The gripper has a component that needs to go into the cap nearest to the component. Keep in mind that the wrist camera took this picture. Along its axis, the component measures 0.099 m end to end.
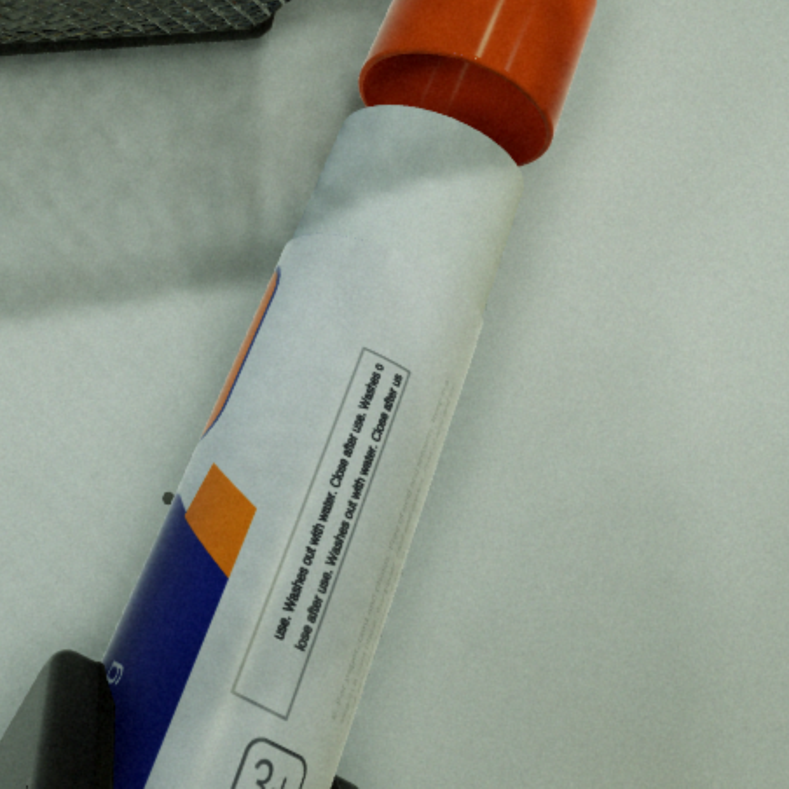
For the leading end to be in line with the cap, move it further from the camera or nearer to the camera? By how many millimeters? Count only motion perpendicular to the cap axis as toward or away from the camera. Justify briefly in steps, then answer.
Leading end at (429, 162), cap at (451, 113)
Gap along the axis ≈ 9.3 mm
Pushed straight in, it lands at (451, 106)
Its miss has a component of 6.5 px nearer to the camera
Scale that way ≈ 3.9 px/mm
Offset = 6.5 / 3.9 = 1.7 mm
Final answer: Further, 1.7 mm
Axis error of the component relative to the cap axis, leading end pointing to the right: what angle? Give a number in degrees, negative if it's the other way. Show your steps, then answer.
Leading end at (429, 162)
50 mm back along its center line: (285, 535)
If it were straight, that would be at (282, 534)
The difference has a component of 3.2 px to the right
At about 9.32 px/mm, that's 3.2 / 9.32 = 0.3 mm
Its back end leans asin(0.3 / 50) = 0° that way
Final answer: 0
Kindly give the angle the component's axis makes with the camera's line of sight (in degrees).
61°
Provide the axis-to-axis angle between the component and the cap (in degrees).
0°
